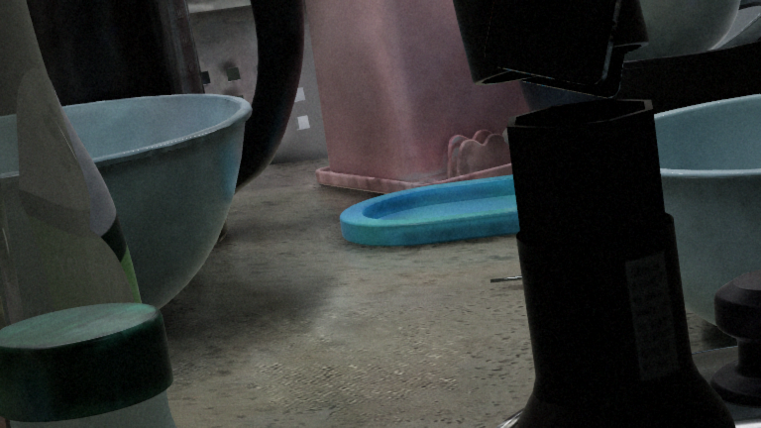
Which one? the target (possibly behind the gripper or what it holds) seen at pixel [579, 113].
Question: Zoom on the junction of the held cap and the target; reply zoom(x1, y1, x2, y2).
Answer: zoom(390, 0, 720, 330)
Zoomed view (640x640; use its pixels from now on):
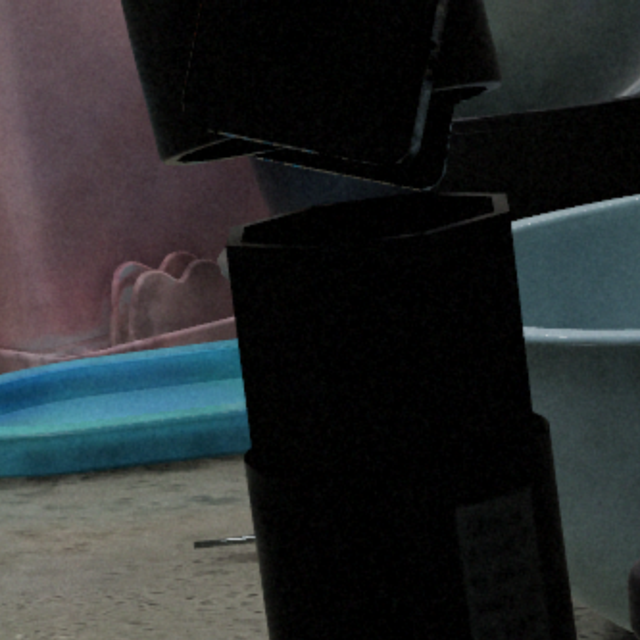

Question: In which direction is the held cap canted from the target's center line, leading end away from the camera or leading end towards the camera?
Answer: Towards

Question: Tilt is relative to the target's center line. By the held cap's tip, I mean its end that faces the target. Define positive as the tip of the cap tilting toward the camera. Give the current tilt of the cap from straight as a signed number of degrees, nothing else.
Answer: 11.6

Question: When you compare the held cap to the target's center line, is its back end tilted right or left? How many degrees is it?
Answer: Left, 5.8°

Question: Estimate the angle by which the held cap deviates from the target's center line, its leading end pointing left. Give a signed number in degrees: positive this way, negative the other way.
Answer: -5.8

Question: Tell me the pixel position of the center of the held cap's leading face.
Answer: [331, 125]

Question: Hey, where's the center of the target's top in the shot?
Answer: [366, 219]

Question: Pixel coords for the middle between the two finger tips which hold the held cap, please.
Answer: [316, 166]

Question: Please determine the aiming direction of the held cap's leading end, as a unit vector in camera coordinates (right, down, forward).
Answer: [0.22, 0.98, -0.02]

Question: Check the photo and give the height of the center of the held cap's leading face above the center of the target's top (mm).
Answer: 9.5 mm

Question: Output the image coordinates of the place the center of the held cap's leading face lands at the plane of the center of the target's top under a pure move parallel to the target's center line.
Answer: [343, 221]
